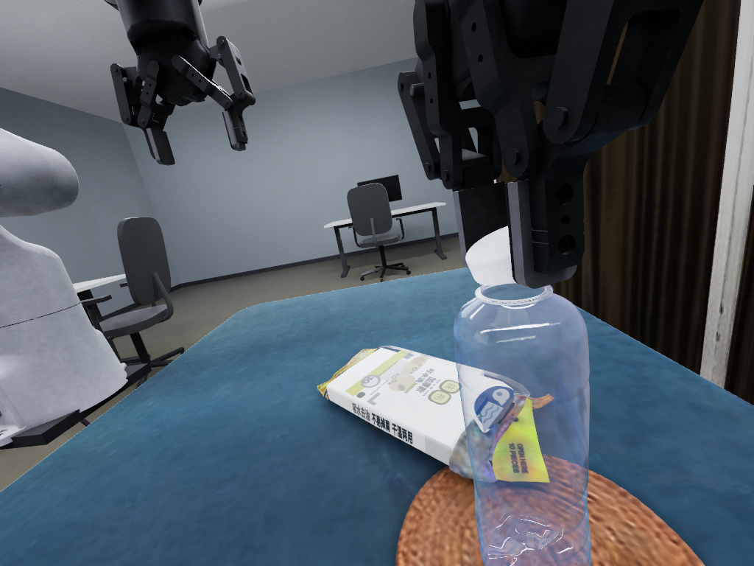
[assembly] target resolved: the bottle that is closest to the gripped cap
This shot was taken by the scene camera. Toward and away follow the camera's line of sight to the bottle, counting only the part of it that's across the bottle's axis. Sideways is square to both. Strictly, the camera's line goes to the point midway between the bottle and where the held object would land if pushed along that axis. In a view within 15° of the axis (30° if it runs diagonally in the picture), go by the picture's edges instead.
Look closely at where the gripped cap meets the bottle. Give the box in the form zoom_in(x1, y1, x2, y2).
zoom_in(430, 200, 580, 350)
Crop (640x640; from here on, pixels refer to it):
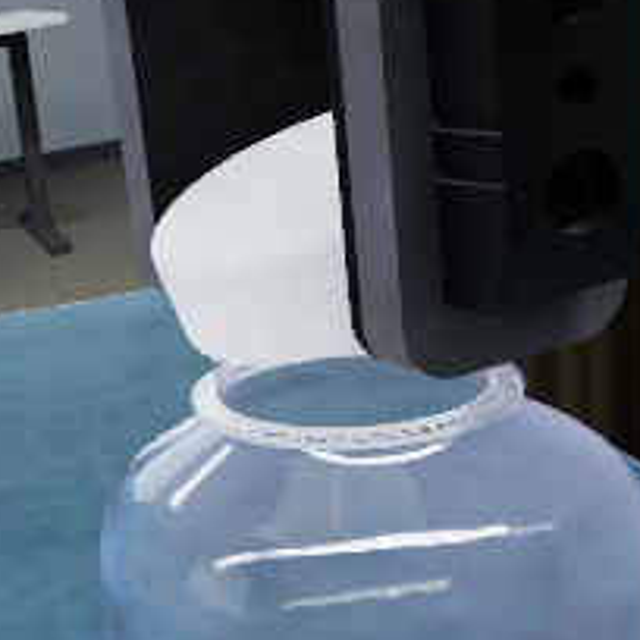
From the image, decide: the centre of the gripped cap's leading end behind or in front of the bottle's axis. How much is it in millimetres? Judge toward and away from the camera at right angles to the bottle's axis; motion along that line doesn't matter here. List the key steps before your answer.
Lower end at (342, 272), bottle at (349, 382)
Gap along the axis ≈ 11.5 mm
Pushed straight on, it lands at (351, 382)
Its miss has a component of 0.7 px toward the viewer
Scale that way ≈ 3.23 px/mm
Offset = 0.7 / 3.23 = 0.2 mm
Answer: 0.2 mm in front
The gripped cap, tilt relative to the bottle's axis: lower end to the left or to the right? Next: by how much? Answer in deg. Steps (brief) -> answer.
Lower end at (342, 272)
10 mm back along its center line: (303, 186)
If it were straight, that would be at (334, 172)
The difference has a component of 32.5 px to the left
At about 11.27 px/mm, that's 32.5 / 11.27 = 2.9 mm
Its tail end leans asin(2.9 / 10) = 17° that way, so its lower end points to the right
Answer: 17° right
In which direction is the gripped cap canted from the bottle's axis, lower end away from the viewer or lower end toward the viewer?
Away
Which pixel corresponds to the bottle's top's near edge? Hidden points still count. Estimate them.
(353, 437)
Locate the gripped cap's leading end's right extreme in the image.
(517, 212)
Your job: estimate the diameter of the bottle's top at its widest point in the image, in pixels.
335
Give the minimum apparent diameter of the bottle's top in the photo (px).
100
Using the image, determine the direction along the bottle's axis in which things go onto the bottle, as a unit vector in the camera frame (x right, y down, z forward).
[0.18, 0.95, 0.25]
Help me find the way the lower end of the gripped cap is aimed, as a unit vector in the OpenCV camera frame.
[0.51, 0.81, 0.30]
